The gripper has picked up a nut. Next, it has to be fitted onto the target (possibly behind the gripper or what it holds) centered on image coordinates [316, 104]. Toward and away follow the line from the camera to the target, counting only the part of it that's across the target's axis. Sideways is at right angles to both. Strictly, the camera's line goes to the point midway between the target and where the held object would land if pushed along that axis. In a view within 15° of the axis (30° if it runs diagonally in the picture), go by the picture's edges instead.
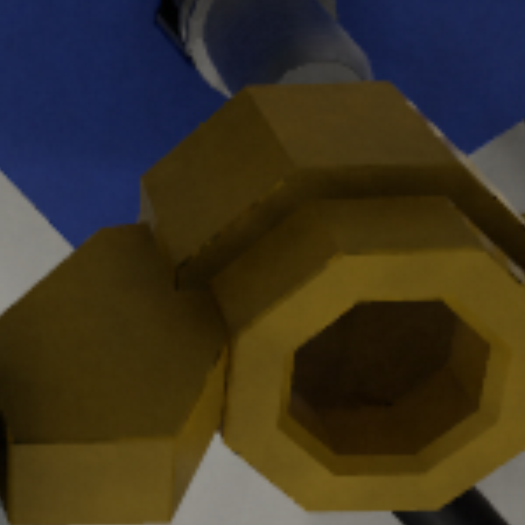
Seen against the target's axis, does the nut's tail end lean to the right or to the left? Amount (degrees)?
0°
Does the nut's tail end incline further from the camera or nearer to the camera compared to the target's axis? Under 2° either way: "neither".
neither
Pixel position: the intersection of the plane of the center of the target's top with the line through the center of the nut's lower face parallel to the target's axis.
(241, 130)
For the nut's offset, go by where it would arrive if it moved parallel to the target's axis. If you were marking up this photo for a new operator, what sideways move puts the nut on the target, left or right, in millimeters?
Right, 9.0 mm
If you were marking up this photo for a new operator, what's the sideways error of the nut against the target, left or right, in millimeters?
Left, 9.0 mm
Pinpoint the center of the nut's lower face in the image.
(298, 227)
